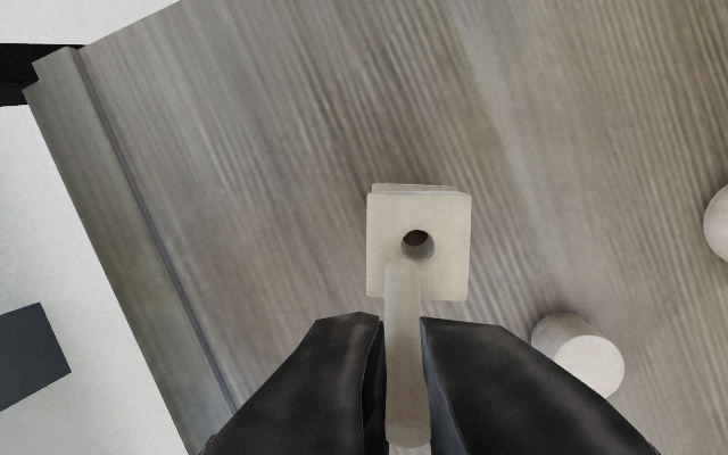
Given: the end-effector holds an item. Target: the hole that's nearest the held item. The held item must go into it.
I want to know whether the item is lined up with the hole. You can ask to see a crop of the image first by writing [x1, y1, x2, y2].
[330, 170, 530, 370]
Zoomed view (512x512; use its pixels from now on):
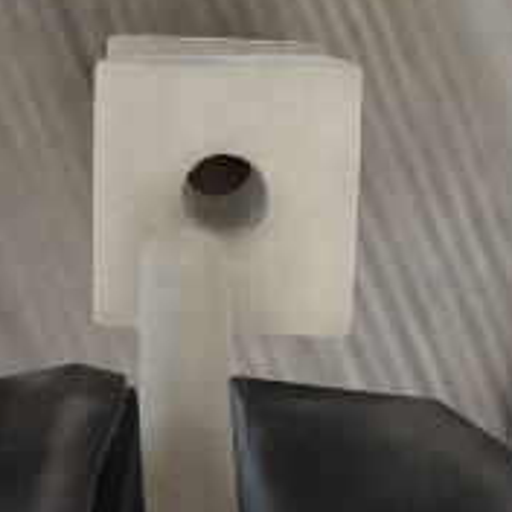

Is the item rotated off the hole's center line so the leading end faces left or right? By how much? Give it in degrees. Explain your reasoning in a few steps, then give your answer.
Leading end at [182, 257]
30 mm back along its center line: [191, 482]
If it were straight, that would be at [179, 345]
The difference has a component of 13.5 px right
At about 12.86 px/mm, that's 13.5 / 12.86 = 1.0 mm
Its rear end leans asin(1.0 / 30) = 2° that way, so its leading end points left
Answer: left, 2°

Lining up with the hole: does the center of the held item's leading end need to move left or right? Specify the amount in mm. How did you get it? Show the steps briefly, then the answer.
Leading end at [182, 257], hole at [225, 196]
Gap along the axis ≈ 6.6 mm
Pushed straight in, it lands at [183, 244]
Its miss has a component of 41.2 px left
Scale that way ≈ 9.07 px/mm
Offset = 41.2 / 9.07 = 4.5 mm
Answer: right, 4.5 mm

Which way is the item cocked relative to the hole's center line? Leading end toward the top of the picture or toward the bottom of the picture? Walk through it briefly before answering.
Leading end at [182, 257]
30 mm back along its center line: [191, 482]
If it were straight, that would be at [179, 345]
The difference has a component of 148.9 px toward the bottom of the picture
At about 12.31 px/mm, that's 148.9 / 12.31 = 12.1 mm
Its rear end leans asin(12.1 / 30) = 24° that way, so its leading end points toward the top of the picture
Answer: up

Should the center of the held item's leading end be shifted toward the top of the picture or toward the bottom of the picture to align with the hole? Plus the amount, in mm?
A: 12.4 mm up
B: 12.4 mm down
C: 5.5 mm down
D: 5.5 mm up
D
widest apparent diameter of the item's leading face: 82 px
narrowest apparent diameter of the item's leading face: 66 px
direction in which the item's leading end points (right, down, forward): [0.06, -0.51, 0.86]
